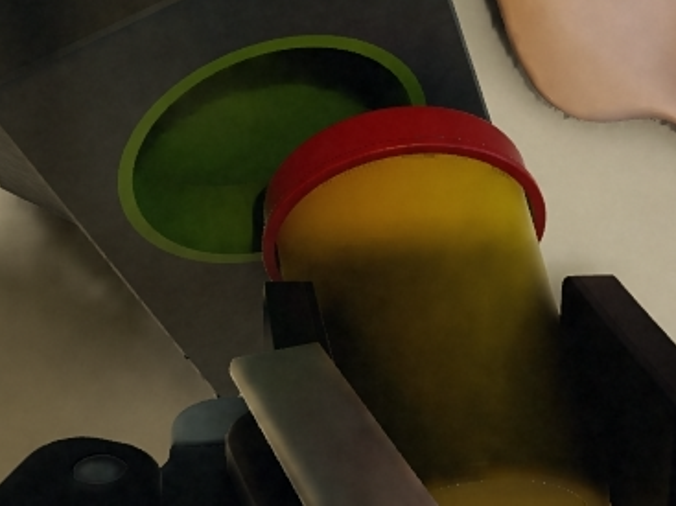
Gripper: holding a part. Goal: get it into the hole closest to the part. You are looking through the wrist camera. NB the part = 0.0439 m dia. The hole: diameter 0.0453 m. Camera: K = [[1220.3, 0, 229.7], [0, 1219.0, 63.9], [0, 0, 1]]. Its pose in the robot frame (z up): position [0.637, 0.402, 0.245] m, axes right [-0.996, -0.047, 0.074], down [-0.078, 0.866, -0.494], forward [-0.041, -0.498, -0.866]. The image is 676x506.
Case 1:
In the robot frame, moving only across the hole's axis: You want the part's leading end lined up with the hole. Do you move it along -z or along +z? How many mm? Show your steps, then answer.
Move right ≈ -14.6 mm, along [-0.88, -0.37, 0.30]
Move farther from the camera ≈ -14.1 mm, along [-0.39, 0.18, -0.90]
z: -14.6 × 0.3 + -14.1 × -0.9 = 8.3 mm
Answer: +z, 8.3 mm

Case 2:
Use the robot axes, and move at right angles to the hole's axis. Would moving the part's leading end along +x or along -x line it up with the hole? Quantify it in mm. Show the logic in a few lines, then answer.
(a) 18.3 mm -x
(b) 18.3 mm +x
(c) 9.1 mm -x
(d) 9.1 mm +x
Move right ≈ -14.6 mm, along [-0.88, -0.37, 0.30]
Move farther from the camera ≈ -14.1 mm, along [-0.39, 0.18, -0.90]
x: -14.6 × -0.88 + -14.1 × -0.39 = 18.3 mm
Answer: b

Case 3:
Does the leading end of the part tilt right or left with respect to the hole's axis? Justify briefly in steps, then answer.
Leading end at [393, 195]
50 mm back along its center line: [460, 487]
If it were straight, that would be at [528, 475]
The difference has a component of 66.7 px left
At about 7.69 px/mm, that's 66.7 / 7.69 = 8.7 mm
Its back end leans asin(8.7 / 50) = 10° that way, so its leading end points right
Answer: right

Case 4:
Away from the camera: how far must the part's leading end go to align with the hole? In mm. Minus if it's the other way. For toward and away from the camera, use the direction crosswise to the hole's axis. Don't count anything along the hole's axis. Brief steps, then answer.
Leading end at [393, 195], hole at [275, 158]
Gap along the axis ≈ 4.9 mm
Pushed straight in, it lands at [383, 172]
Its miss has a component of 56.1 px farther from the camera
Scale that way ≈ 3.97 px/mm
Offset = 56.1 / 3.97 = 14.1 mm
Answer: -14.1

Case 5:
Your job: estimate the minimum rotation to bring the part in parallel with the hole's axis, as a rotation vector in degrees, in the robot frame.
[1, -3, 10]

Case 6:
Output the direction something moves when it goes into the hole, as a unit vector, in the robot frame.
[0.28, -0.91, -0.31]

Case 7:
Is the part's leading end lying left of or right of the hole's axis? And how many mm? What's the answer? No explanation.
right, 14.6 mm
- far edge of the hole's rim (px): [314, 236]
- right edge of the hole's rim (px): [410, 99]
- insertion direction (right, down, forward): [-0.26, -0.66, 0.71]
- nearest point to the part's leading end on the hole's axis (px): [285, 181]
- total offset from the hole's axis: 20.3 mm
